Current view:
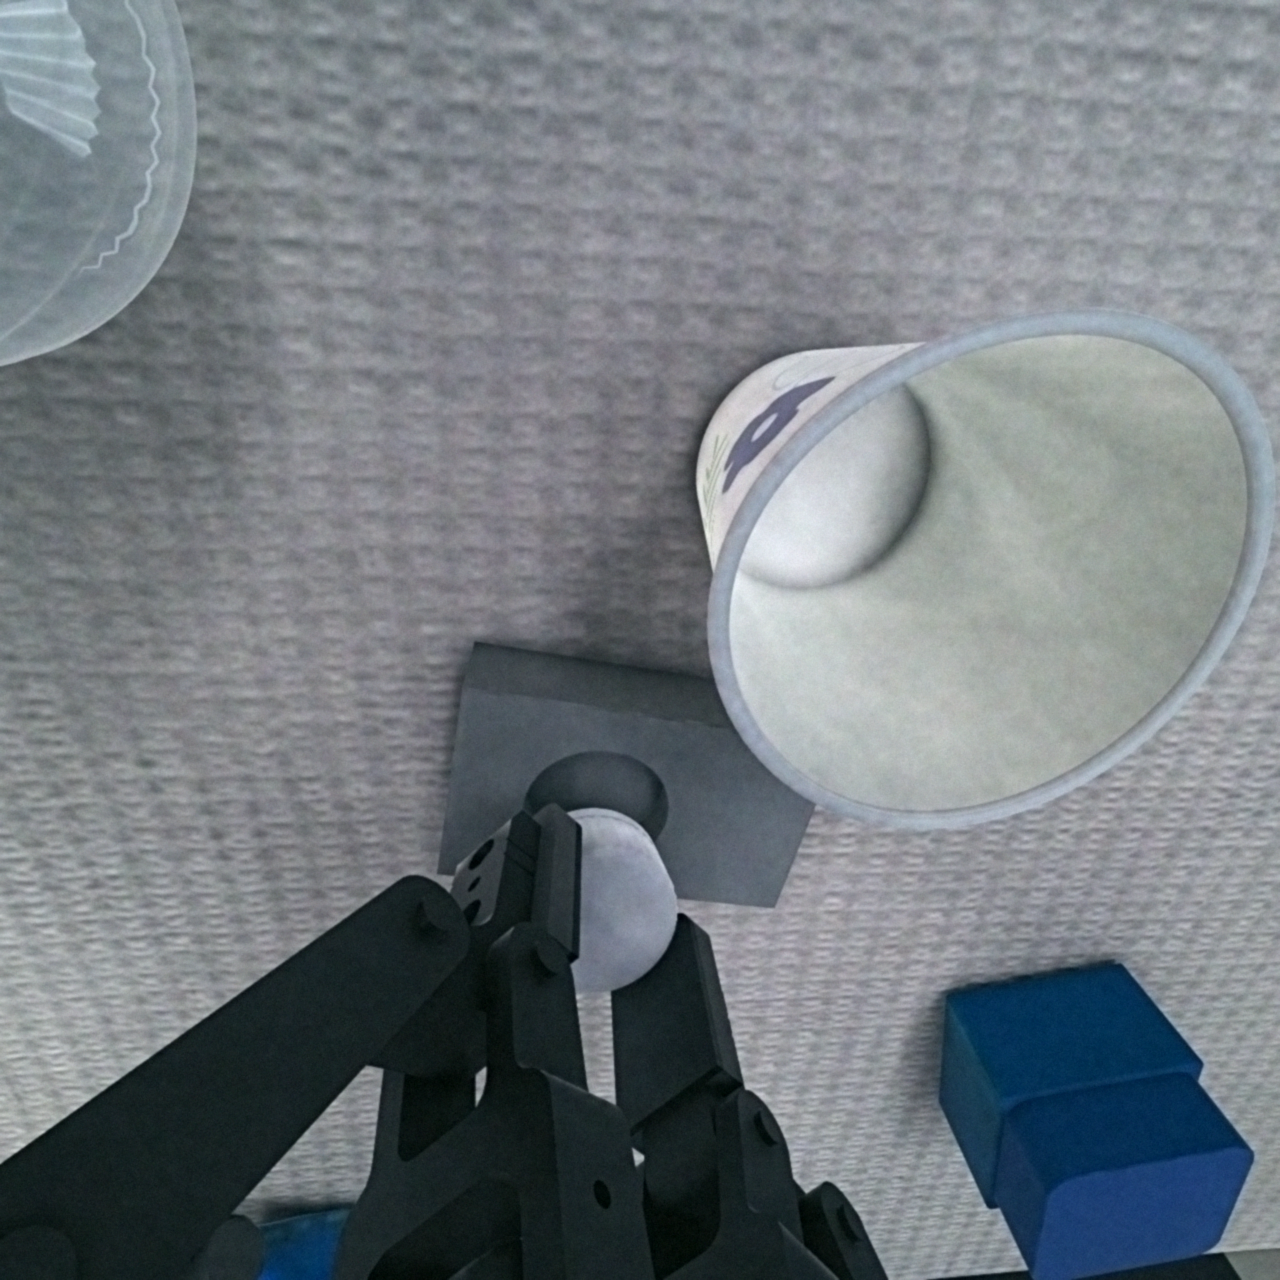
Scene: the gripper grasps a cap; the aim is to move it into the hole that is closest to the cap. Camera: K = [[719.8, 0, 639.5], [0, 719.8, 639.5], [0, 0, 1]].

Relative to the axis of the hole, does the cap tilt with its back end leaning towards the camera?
yes
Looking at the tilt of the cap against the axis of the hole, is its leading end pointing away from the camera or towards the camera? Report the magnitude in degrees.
away, 15°
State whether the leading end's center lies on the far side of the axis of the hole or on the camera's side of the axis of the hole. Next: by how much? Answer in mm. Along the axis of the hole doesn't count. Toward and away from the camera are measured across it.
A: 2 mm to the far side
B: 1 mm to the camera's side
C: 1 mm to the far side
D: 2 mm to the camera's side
A
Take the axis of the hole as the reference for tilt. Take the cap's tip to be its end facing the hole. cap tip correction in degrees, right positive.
8
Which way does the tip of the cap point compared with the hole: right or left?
Left
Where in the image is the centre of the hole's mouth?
(596, 811)
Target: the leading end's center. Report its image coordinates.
(587, 877)
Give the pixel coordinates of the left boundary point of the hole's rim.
(522, 816)
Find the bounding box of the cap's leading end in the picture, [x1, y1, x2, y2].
[512, 807, 658, 945]
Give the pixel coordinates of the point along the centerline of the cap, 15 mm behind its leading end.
(598, 915)
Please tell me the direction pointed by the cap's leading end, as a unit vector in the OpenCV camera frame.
[-0.22, -0.18, 0.96]
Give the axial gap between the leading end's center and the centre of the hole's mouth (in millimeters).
19 mm
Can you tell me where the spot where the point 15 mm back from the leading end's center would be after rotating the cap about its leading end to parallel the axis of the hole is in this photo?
(588, 933)
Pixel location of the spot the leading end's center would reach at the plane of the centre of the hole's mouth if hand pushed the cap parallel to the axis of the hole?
(585, 818)
